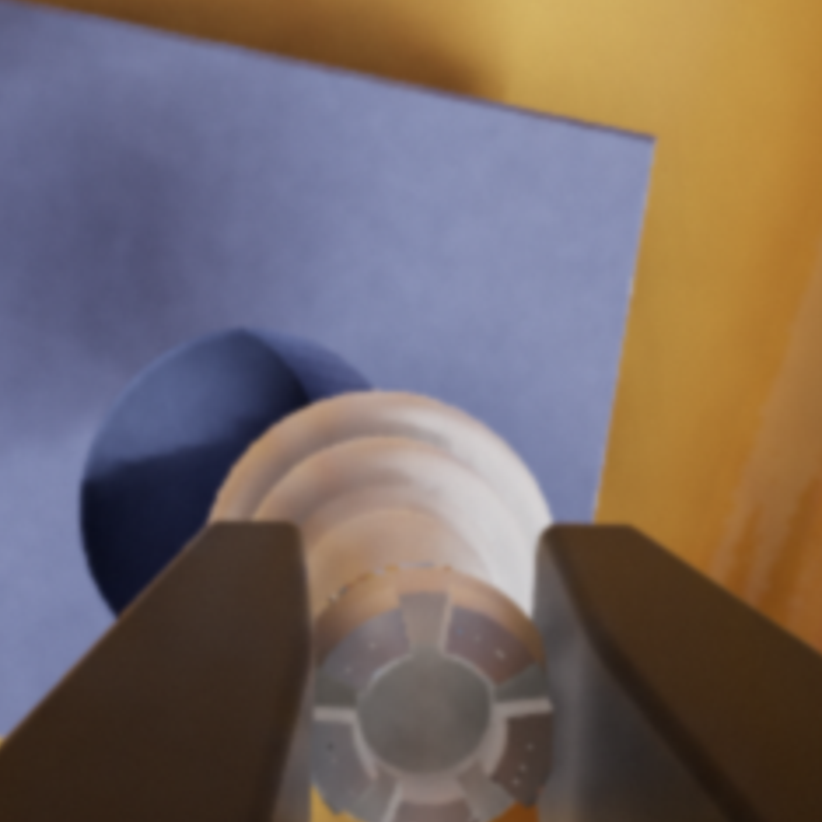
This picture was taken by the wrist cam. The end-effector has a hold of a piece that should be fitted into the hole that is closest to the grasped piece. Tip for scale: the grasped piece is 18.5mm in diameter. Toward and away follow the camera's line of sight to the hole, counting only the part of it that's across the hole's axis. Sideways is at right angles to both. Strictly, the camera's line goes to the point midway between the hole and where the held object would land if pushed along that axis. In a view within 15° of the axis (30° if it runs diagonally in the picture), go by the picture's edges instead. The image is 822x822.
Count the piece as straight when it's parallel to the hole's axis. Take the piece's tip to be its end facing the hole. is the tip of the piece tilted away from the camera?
yes

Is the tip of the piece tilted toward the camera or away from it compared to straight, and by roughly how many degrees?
Away from the camera, 13.5°

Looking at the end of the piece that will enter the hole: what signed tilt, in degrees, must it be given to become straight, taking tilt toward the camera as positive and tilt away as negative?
13.5°

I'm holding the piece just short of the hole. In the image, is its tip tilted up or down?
Up

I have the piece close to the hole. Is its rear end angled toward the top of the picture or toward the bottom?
Bottom
